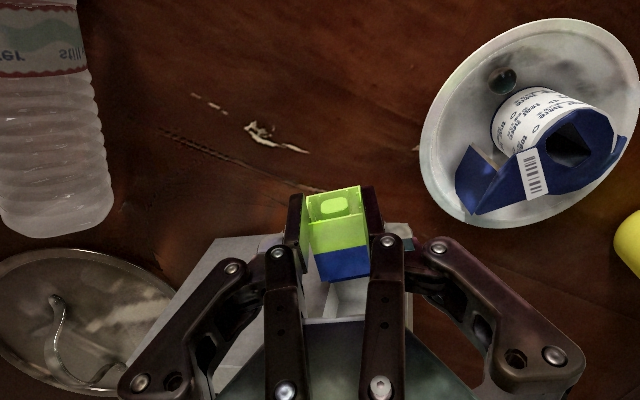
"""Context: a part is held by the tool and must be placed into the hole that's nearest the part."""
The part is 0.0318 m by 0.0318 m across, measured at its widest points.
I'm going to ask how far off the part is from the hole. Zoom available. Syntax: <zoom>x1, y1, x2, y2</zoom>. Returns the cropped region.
<zoom>270, 150, 460, 340</zoom>
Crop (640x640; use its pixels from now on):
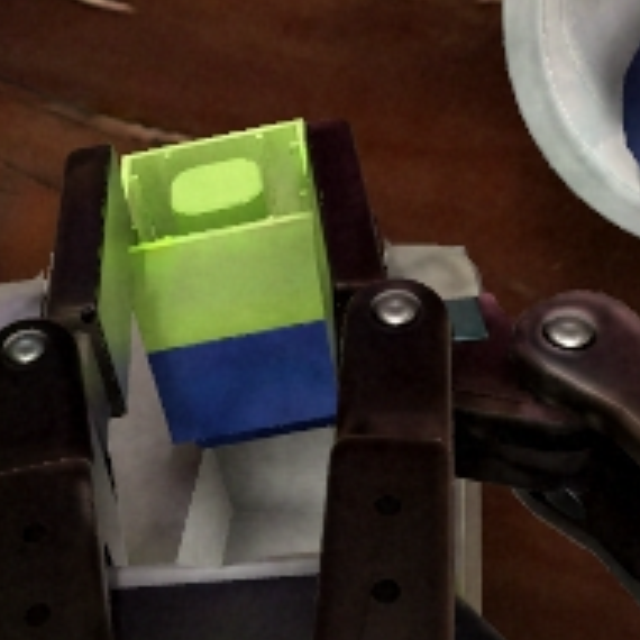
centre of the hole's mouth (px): (288, 501)
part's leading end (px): (265, 388)
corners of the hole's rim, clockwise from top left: (208, 433), (396, 426), (386, 583), (170, 583)
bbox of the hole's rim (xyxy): [170, 426, 396, 583]
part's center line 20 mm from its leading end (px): (243, 297)
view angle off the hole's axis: 46°
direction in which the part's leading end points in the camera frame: [0.23, 0.86, 0.46]
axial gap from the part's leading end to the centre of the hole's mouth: 8.6 mm
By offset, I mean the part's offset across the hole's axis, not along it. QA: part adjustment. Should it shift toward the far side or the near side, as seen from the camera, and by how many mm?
Near side, 19.2 mm
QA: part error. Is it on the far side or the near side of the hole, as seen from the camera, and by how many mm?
Far side, 19.2 mm
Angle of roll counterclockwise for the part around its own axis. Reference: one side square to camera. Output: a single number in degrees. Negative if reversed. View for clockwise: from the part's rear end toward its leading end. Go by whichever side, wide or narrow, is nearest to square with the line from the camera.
-5
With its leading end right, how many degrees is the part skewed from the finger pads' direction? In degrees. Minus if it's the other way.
5
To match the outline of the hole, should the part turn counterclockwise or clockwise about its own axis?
clockwise
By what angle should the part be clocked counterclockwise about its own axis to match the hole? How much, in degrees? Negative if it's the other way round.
-12
